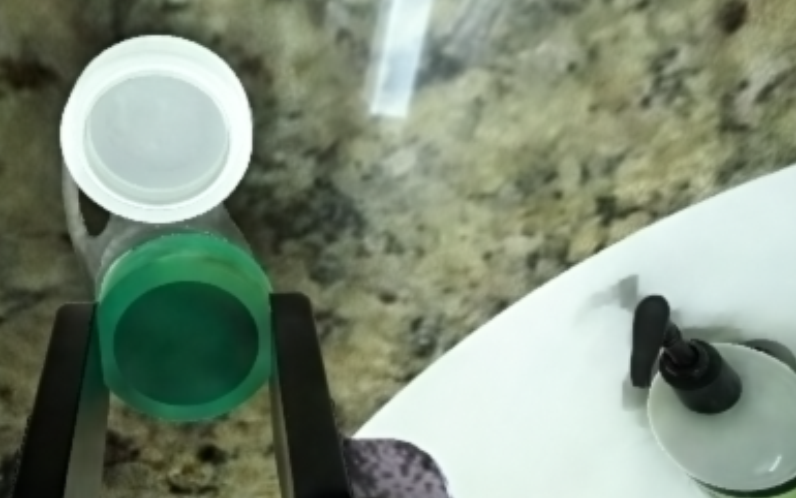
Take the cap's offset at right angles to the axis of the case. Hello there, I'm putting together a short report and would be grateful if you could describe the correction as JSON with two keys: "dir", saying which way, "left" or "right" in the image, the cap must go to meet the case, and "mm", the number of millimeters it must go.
{"dir": "left", "mm": 3.5}
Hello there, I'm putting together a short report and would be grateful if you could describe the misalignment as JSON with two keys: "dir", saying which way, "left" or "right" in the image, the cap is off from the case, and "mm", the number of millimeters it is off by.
{"dir": "right", "mm": 3.5}
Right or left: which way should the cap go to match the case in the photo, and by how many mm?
Left, 3.5 mm
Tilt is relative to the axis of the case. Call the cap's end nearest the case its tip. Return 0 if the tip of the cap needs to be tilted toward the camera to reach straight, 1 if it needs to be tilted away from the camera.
0
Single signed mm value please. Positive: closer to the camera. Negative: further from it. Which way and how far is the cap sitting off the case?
1.7
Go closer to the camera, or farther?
Farther.
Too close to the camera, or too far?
Too close.
